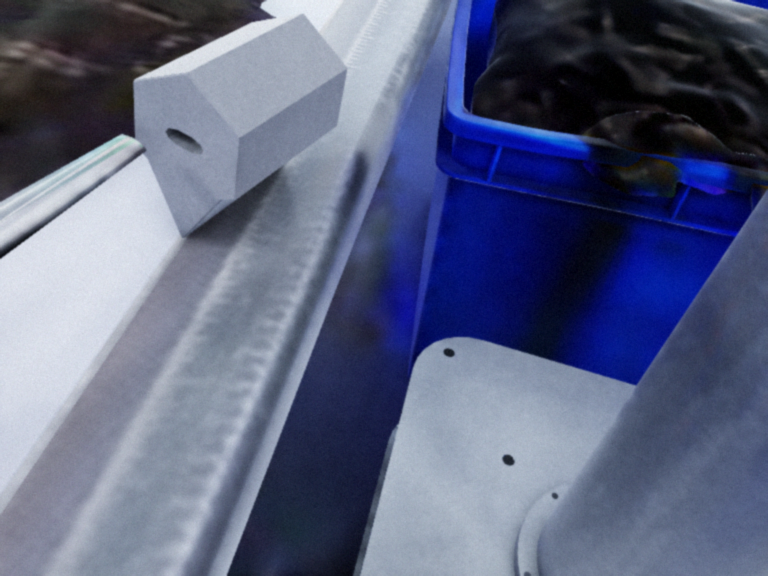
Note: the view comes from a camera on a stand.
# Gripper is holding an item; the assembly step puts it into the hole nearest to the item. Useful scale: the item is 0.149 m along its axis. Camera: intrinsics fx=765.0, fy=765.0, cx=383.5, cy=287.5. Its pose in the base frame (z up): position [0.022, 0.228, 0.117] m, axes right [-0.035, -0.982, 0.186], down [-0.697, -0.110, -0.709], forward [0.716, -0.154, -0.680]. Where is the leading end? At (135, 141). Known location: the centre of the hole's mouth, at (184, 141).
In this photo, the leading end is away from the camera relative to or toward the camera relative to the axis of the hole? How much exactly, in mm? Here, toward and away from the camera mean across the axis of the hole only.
5.5 mm away
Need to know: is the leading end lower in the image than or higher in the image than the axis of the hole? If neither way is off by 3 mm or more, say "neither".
Higher
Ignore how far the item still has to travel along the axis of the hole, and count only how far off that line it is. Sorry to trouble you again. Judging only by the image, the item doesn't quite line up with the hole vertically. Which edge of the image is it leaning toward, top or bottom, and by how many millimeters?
Top, 5.3 mm
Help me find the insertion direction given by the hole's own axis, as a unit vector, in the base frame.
[0.85, -0.53, 0.00]
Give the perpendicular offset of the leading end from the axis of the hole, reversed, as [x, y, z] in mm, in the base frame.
[-4.0, -6.5, 0.2]
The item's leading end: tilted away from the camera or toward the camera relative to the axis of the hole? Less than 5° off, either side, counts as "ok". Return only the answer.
ok
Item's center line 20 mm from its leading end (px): (67, 185)
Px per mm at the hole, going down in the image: 4.6
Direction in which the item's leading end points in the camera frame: [0.49, -0.58, 0.65]
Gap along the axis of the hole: 7.3 mm
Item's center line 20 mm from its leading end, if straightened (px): (66, 180)
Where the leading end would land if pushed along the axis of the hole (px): (158, 128)
